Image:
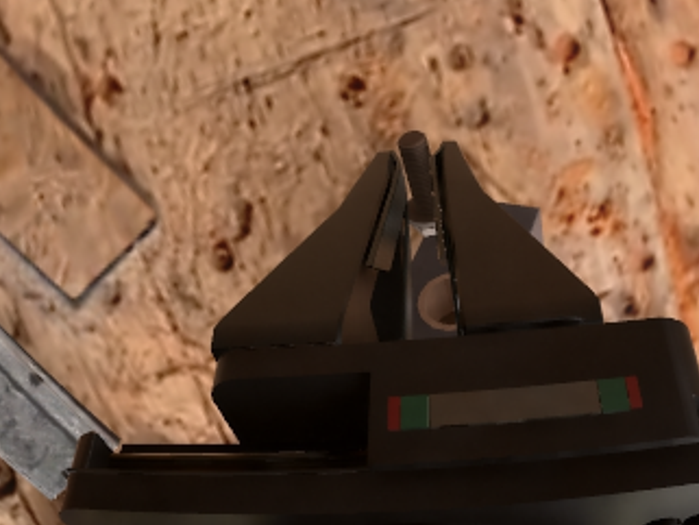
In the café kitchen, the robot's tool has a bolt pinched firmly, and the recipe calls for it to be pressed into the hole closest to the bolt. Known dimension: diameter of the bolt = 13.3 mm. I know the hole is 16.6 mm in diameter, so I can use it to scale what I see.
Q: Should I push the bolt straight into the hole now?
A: Not yet. Swing the bolt's rear end 8.2° towards the camera, pivoting on its leading end. Then slide it straight in.
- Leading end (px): (434,224)
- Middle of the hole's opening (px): (453,300)
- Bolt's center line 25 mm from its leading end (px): (412,142)
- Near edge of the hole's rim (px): (458,323)
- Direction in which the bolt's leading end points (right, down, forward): [0.20, 0.76, 0.61]
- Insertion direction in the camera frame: [0.17, 0.67, 0.72]
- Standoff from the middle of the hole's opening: 31 mm
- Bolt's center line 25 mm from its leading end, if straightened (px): (415,151)
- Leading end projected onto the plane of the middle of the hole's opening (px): (452,299)
